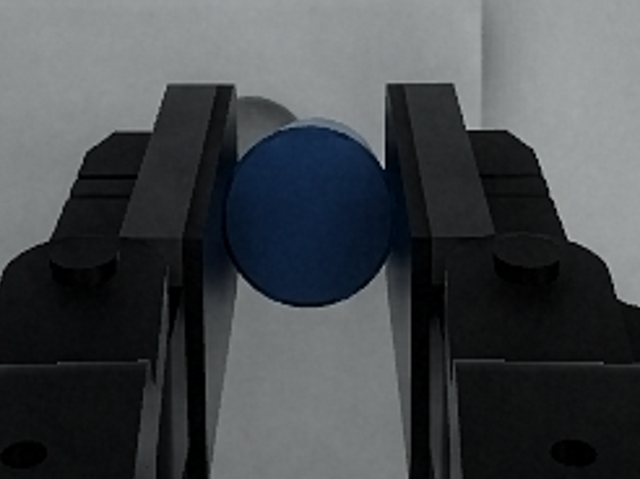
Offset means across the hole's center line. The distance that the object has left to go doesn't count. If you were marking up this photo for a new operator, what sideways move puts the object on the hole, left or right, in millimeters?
Left, 9.0 mm
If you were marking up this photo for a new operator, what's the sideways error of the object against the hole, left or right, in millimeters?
Right, 9.0 mm
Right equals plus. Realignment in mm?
-9.0 mm
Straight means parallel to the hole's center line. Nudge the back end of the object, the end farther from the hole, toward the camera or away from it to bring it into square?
Away from it
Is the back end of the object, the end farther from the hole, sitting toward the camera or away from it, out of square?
Toward the camera
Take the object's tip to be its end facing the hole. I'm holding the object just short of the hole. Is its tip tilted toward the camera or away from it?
Away from the camera.
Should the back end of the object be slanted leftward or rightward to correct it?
It should be slanted rightward.
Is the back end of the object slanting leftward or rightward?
It slants leftward.
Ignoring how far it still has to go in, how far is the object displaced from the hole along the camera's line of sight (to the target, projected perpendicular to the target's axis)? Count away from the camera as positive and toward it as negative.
-4.5 mm
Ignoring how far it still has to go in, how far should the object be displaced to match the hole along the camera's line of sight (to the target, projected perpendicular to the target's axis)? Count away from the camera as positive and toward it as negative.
+4.5 mm
